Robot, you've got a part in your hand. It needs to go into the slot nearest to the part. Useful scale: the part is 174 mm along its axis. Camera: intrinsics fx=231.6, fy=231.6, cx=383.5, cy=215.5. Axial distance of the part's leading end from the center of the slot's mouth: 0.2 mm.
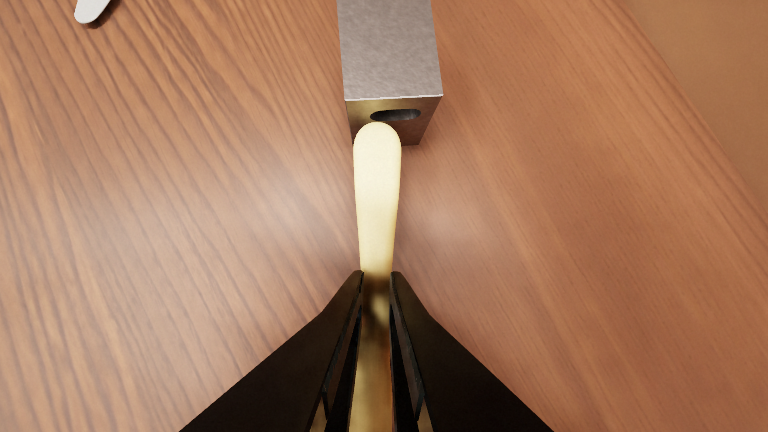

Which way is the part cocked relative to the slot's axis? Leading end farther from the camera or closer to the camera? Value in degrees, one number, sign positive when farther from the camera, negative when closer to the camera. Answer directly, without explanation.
0.6
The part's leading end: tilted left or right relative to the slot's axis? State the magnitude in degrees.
right, 5.4°
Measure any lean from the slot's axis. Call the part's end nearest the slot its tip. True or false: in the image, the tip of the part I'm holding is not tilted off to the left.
True
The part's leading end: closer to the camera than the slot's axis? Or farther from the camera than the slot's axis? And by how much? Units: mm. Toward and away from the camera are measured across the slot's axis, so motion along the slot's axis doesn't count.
farther, 4.7 mm
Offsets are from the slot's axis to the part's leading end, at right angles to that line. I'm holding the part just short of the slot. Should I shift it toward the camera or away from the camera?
I should shift it toward the camera.
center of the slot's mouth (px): (395, 115)
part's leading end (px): (377, 123)
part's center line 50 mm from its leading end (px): (377, 228)
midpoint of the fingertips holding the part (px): (376, 282)
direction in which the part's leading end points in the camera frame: [0.00, -0.99, 0.12]
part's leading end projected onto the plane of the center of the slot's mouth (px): (377, 122)
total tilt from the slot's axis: 5.4°
